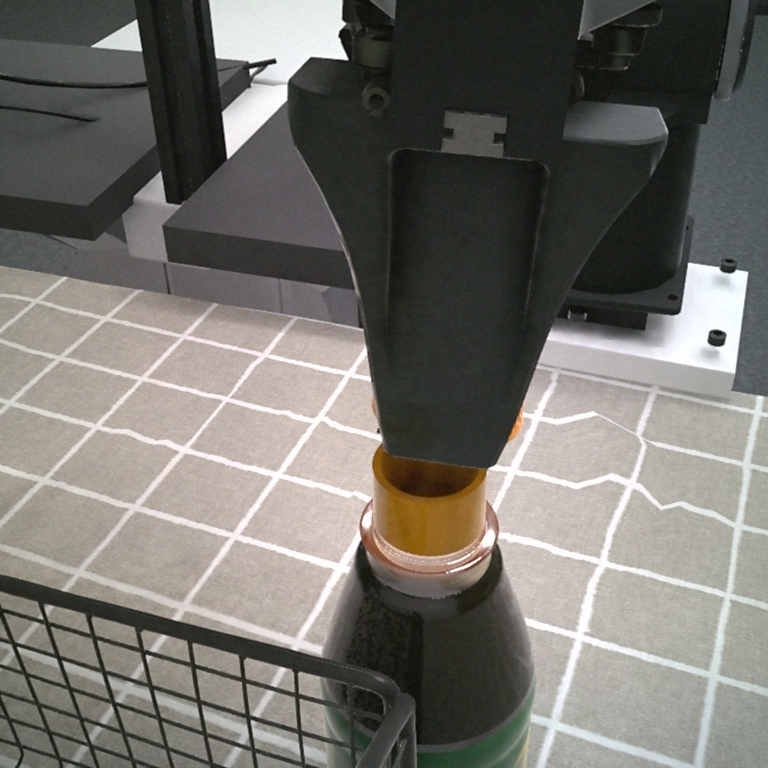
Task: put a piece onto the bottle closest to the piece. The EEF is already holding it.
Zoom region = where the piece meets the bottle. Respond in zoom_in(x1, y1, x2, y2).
zoom_in(330, 280, 590, 540)
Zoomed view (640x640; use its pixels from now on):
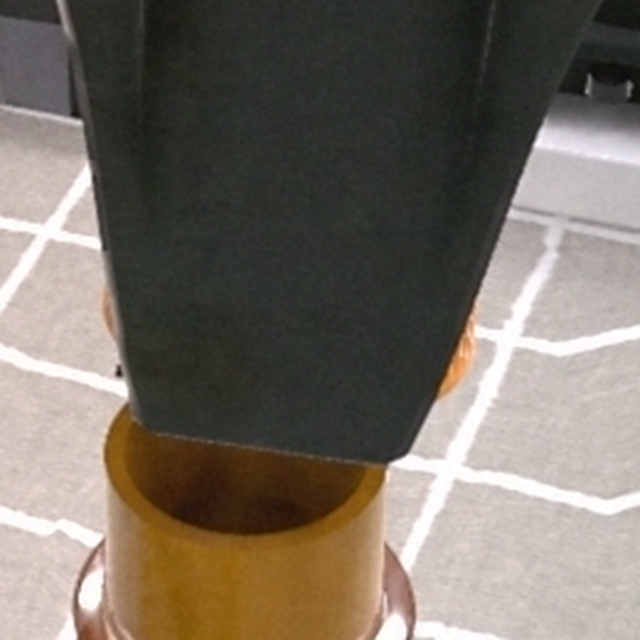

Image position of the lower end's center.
(286, 322)

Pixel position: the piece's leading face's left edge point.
(100, 301)

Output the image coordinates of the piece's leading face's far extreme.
(286, 225)

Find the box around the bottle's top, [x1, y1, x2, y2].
[103, 360, 389, 551]

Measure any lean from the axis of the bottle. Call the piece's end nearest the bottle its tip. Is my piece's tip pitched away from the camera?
No.

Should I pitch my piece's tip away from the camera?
Yes.

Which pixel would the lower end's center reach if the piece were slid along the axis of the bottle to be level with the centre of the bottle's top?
(283, 442)

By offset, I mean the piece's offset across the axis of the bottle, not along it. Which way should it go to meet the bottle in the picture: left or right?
Left

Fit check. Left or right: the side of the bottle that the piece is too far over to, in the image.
Right

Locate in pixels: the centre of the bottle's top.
(246, 451)

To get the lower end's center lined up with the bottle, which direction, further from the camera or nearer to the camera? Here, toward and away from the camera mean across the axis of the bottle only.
nearer
